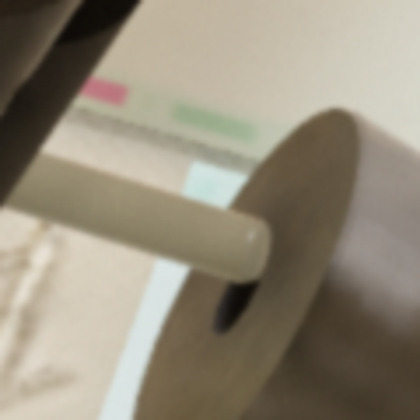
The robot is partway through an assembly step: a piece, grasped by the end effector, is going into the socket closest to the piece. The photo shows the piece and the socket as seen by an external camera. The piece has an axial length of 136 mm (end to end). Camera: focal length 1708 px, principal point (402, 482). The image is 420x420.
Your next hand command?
Tilt the piece's rear end 11° toward the top of the picture and 33° nearer to the camera, pivoting on its leading end. Move the piece 3.8 mm toward the bottom of the picture and 7.2 mm further from the camera. Then push it straight in.
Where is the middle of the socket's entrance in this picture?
(237, 295)
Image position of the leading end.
(260, 254)
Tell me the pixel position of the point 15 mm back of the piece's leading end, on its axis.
(89, 200)
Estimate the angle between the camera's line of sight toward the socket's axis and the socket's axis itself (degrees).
73°
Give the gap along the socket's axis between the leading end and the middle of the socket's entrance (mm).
2.1 mm
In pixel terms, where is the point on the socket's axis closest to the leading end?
(216, 283)
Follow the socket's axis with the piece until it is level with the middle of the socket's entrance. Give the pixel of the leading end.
(282, 267)
